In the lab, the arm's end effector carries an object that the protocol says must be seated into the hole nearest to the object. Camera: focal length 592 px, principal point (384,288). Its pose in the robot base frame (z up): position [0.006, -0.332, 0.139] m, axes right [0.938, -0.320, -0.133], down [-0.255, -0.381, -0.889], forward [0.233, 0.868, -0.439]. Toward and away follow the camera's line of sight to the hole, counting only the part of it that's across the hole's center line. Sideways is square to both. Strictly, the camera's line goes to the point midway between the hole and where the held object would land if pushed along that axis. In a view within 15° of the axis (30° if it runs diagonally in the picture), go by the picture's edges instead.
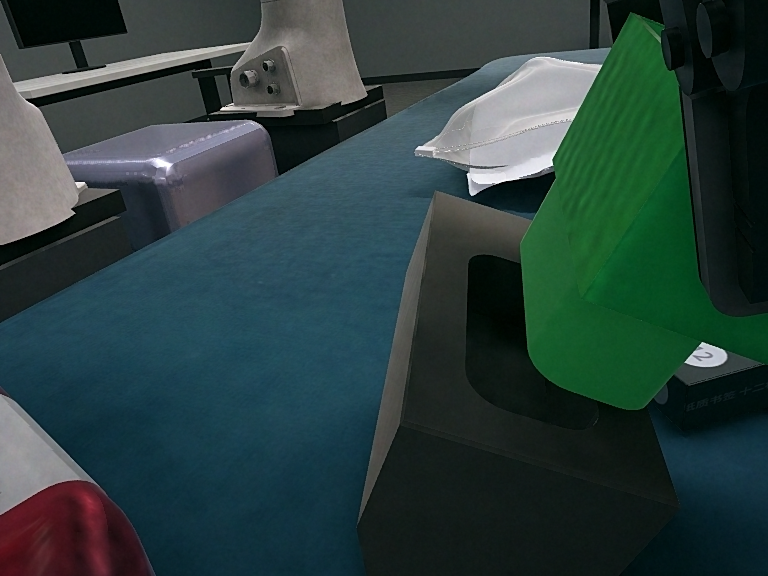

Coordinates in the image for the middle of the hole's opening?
(525,327)
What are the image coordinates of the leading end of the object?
(576,311)
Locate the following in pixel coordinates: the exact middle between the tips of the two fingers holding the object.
(716,192)
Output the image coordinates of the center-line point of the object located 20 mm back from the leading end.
(620,245)
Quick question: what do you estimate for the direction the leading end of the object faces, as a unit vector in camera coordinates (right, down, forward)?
[-0.30, 0.75, 0.59]
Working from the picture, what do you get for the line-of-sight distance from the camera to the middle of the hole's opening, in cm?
14.4 cm
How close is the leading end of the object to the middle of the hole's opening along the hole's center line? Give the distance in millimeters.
4.7 mm
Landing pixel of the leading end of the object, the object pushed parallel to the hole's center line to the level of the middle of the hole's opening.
(567,326)
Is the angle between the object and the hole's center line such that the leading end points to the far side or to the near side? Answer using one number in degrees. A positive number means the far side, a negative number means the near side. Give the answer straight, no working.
1
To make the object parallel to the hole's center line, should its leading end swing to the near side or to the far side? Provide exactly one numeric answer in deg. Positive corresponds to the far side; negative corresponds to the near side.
-1
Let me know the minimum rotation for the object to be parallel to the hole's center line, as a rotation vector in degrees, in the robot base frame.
[-3, -1, 1]
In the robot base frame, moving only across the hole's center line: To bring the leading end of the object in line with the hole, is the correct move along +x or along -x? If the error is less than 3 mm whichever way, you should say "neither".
-x
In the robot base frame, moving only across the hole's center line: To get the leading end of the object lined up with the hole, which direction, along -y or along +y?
-y
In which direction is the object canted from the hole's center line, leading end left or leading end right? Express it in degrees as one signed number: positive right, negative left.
-3
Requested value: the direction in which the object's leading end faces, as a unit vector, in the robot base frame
[-0.34, 0.32, -0.89]
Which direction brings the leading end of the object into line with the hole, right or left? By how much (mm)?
8.5 mm left
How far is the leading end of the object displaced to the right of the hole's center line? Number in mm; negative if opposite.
8.5
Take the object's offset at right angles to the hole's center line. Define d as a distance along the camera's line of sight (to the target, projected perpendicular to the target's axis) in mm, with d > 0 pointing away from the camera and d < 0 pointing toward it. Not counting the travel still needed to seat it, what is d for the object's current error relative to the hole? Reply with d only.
9.6
